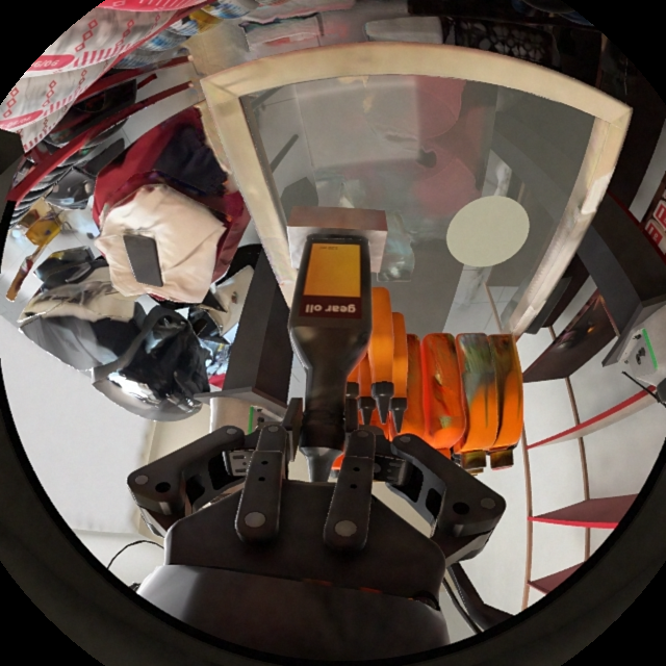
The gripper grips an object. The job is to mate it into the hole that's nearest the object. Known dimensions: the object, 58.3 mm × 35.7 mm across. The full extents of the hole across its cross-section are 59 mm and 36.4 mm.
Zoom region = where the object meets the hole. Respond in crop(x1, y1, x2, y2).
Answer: crop(160, 110, 530, 480)
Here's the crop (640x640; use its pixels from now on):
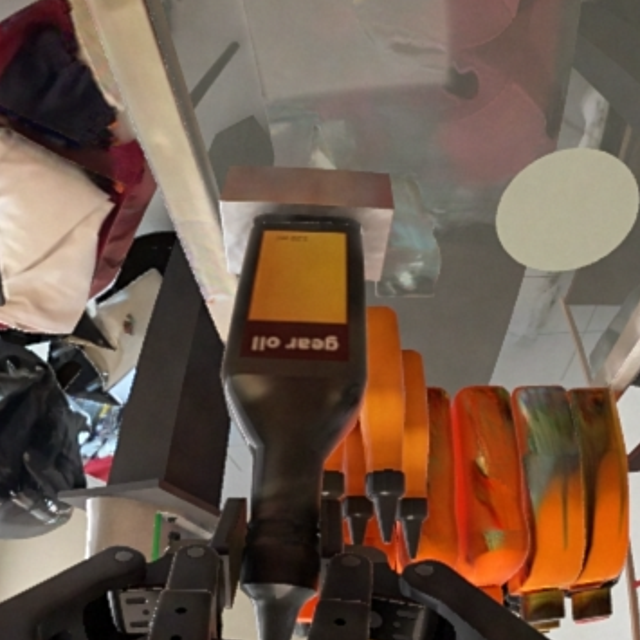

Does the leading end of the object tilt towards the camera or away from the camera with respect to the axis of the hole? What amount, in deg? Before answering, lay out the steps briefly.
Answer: Leading end at (305, 245)
50 mm back along its center line: (300, 315)
If it were straight, that would be at (301, 318)
The difference has a component of 2.9 px towards the camera
At about 1.42 px/mm, that's 2.9 / 1.42 = 2.0 mm
Its rear end leans asin(2.0 / 50) = 2° that way, so its leading end points away from the camera
Answer: Away, 2°

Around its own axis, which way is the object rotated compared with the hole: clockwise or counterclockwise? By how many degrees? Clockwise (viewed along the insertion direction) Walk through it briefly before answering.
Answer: Across its leading end, its midline runs from (253, 244) to (358, 248)
Matched to the hole, that would run from (253, 243) to (358, 249)
So it's rolled about 2° counterclockwise
Answer: Counterclockwise, 2°

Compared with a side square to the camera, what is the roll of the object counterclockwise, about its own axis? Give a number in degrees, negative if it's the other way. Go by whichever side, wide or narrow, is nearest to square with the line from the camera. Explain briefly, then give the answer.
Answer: Across its leading end, its midline runs from (253, 244) to (358, 248)
Square to the camera, that would run from (253, 242) to (358, 250)
So it's rolled about 4° counterclockwise
Answer: 4

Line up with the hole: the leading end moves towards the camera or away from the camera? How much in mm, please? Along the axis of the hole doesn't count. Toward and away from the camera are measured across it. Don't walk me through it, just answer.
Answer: Away, 0.2 mm
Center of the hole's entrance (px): (305, 241)
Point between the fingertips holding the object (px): (283, 523)
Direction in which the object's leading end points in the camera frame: [0.06, -0.82, 0.57]
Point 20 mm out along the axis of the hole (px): (304, 267)
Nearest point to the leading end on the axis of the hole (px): (305, 246)
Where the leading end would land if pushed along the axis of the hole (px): (306, 241)
